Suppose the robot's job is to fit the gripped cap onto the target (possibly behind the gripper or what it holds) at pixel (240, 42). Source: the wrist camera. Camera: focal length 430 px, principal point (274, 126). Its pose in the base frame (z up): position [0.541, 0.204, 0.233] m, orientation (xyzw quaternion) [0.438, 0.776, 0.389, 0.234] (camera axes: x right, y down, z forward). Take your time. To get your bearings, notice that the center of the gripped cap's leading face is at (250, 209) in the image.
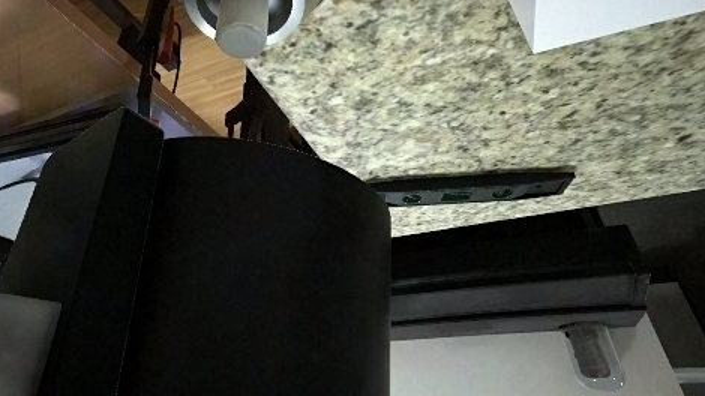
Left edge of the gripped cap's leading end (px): (117, 185)
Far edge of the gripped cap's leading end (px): (245, 250)
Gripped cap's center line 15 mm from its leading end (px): (234, 291)
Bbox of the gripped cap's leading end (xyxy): [114, 134, 391, 256]
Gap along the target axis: 38 mm
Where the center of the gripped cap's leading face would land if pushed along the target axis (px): (259, 63)
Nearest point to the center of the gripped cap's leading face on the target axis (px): (226, 192)

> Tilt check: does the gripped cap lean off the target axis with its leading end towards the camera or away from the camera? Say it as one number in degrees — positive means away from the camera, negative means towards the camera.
-3

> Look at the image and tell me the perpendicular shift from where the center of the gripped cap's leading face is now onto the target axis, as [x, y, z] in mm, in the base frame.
[-3.7, -6.9, 0.0]

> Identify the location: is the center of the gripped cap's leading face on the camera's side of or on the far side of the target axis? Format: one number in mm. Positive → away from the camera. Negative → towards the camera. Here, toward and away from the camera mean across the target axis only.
6

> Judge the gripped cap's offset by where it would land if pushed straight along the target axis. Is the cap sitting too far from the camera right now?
Yes

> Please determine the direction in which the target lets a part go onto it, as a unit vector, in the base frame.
[0.00, 0.00, -1.00]

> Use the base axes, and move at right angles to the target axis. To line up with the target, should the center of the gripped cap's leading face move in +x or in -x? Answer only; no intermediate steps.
-x

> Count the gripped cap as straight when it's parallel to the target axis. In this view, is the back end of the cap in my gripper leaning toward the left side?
Yes

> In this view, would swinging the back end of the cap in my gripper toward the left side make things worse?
Yes

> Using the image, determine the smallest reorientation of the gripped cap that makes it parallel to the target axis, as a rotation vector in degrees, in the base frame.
[-5, -5, 0]

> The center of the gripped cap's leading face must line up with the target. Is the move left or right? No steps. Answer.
Left

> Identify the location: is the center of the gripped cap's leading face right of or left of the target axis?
Right
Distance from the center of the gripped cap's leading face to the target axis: 8 mm
